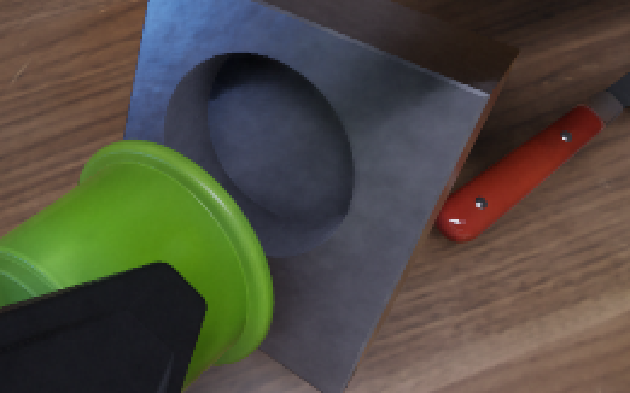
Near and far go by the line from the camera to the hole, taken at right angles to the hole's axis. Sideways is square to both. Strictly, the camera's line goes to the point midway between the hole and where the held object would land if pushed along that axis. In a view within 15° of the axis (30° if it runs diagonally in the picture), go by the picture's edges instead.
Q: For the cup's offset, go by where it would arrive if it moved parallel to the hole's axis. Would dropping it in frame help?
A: No
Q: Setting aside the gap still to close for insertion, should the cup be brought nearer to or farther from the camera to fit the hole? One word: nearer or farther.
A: nearer
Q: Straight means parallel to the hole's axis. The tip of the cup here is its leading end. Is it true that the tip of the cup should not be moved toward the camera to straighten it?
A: Yes
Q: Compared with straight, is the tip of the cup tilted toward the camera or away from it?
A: The tip is tilted 6.7° toward the camera.
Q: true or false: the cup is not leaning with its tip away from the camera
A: true
